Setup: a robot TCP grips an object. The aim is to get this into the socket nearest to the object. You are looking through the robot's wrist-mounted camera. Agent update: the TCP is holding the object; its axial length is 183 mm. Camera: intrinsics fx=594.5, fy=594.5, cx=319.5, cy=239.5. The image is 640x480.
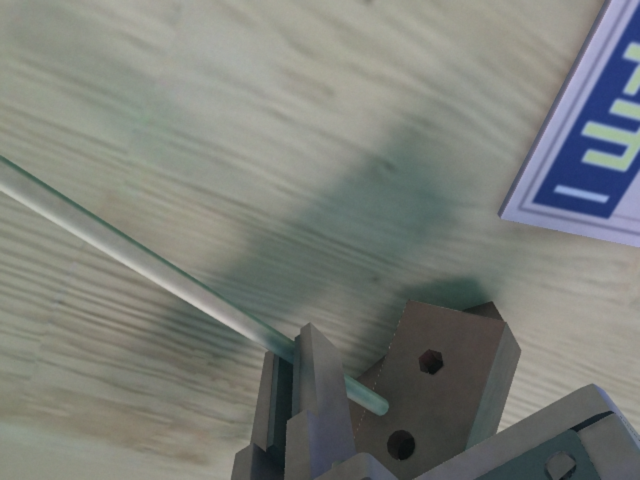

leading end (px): [382, 407]
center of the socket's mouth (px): [400, 444]
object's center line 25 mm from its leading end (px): [343, 383]
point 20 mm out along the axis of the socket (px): [381, 431]
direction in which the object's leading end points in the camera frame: [0.60, 0.50, 0.62]
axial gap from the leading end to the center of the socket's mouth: 12.2 mm
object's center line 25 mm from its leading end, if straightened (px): [355, 386]
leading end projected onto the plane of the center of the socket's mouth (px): [393, 416]
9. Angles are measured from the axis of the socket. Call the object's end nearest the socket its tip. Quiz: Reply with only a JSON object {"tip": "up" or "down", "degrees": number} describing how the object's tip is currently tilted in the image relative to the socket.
{"tip": "down", "degrees": 4}
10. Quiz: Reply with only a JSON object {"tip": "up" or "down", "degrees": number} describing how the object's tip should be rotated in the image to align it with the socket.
{"tip": "up", "degrees": 4}
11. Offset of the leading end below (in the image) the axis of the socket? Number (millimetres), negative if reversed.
-10.8
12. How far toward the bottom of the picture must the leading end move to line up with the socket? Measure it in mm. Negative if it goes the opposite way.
10.8
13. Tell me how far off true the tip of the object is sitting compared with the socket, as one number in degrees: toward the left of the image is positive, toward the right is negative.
-11°
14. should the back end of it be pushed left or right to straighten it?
right
